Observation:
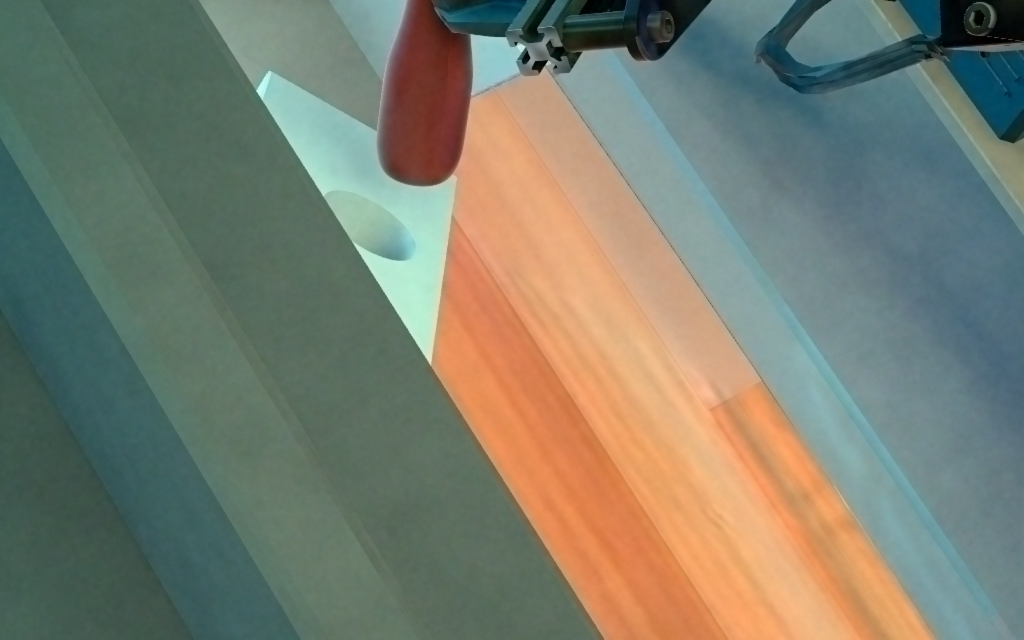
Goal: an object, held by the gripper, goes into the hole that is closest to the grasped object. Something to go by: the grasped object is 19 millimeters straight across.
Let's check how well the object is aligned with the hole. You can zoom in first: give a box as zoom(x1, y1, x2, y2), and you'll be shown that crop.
zoom(190, 0, 570, 380)
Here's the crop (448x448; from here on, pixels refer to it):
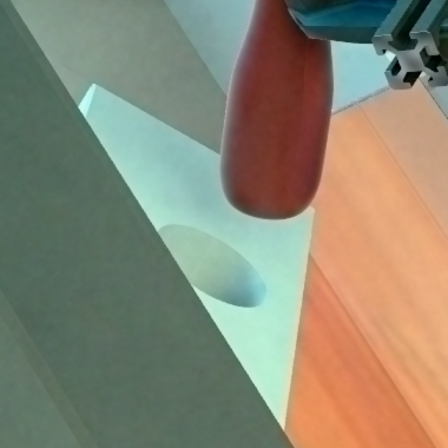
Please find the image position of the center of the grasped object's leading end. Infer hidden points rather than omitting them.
(266, 201)
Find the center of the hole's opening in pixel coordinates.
(211, 265)
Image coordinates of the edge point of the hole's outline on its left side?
(158, 230)
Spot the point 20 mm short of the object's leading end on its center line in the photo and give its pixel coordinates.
(279, 105)
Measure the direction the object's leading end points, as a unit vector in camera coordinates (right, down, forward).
[-0.14, 0.84, 0.53]
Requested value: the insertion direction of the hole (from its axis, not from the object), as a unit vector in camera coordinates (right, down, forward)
[-0.52, 0.75, 0.42]
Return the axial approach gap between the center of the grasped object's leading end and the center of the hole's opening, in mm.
13
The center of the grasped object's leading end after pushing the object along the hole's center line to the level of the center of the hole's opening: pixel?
(230, 255)
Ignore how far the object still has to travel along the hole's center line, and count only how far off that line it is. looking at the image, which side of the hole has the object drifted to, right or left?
right
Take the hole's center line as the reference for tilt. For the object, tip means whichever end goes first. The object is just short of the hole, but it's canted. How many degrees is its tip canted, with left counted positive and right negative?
-22°
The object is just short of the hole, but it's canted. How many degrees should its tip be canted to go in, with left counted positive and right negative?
+22°
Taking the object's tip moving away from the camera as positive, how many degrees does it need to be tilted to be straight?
-8°
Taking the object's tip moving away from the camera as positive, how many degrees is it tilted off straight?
8°
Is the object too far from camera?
Yes
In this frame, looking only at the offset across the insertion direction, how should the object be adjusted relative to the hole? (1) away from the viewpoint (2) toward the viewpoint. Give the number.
2
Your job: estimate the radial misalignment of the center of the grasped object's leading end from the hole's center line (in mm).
9
